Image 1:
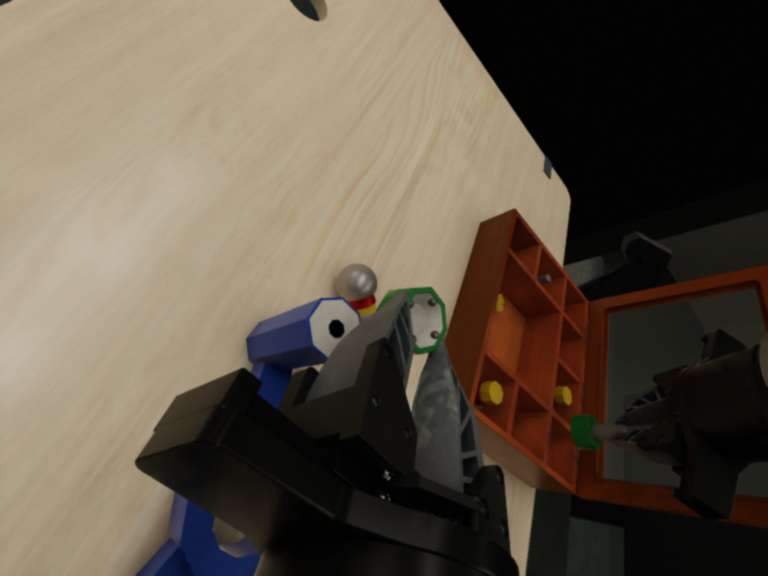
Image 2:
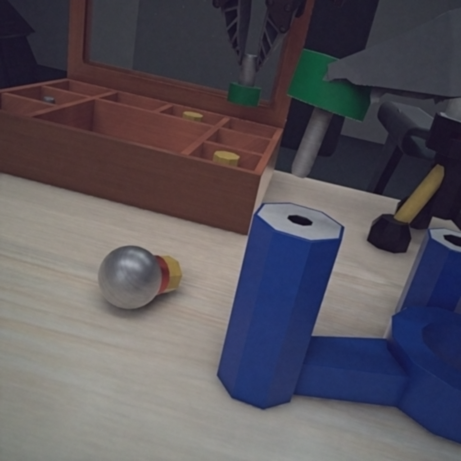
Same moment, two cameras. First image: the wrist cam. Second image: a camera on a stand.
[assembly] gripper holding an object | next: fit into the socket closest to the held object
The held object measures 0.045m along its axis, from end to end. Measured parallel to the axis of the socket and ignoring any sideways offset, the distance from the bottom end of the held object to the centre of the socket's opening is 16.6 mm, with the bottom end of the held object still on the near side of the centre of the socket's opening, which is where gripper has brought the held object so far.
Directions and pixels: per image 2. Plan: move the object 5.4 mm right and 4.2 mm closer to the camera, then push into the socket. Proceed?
No. Swing the object's tail end 6.8° left and 6.1° closer to the camera, pivoting on its leading end. Then make that move, and slide it straight in.
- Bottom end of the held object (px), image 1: (363, 320)
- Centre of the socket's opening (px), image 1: (336, 328)
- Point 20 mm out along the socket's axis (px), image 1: (358, 323)
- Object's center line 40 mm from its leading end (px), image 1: (417, 320)
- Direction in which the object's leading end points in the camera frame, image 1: [-0.67, 0.07, 0.74]
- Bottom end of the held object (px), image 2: (298, 175)
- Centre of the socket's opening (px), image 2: (300, 220)
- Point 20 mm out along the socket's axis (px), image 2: (312, 173)
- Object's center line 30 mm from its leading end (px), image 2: (326, 103)
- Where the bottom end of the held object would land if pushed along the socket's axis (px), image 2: (288, 213)
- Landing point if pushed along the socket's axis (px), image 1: (345, 325)
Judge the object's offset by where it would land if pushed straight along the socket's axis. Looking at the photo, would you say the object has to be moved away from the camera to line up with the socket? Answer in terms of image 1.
No
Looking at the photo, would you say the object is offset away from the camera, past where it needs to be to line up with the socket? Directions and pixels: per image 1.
Yes
